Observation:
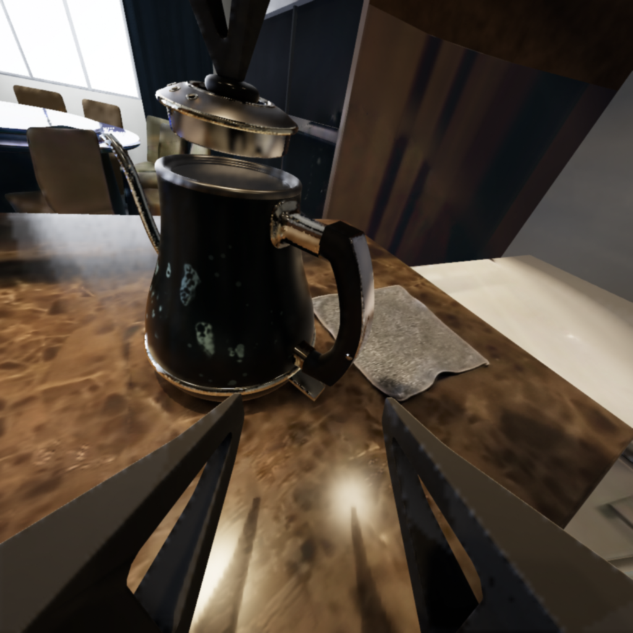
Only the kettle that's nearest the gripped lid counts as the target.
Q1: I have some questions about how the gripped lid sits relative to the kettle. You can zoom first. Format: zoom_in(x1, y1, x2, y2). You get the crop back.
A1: zoom_in(60, 0, 350, 290)
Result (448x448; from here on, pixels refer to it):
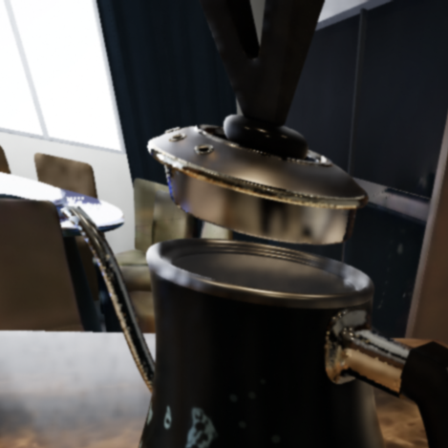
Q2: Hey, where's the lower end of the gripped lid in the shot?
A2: (267, 215)
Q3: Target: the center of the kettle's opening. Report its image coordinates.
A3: (269, 263)
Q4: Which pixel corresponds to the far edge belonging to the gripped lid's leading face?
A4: (267, 197)
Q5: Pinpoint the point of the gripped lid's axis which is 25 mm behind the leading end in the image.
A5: (267, 135)
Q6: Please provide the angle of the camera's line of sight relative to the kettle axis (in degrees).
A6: 79°
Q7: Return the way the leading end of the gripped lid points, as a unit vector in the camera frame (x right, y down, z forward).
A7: [-0.22, 0.70, 0.68]
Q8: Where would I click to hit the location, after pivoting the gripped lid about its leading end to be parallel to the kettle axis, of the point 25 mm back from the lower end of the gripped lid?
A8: (265, 134)
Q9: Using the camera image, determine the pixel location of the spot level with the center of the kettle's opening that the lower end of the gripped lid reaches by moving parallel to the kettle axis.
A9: (268, 260)
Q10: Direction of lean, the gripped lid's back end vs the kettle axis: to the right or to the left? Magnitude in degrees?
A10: Right, 1°
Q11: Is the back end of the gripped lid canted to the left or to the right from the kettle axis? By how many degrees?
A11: Right, 1°
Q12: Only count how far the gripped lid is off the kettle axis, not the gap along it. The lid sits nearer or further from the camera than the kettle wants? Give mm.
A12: Further, 5 mm.
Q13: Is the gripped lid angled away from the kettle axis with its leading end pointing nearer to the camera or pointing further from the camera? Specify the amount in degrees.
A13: Further, 6°
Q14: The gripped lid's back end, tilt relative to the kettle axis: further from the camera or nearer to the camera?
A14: Nearer
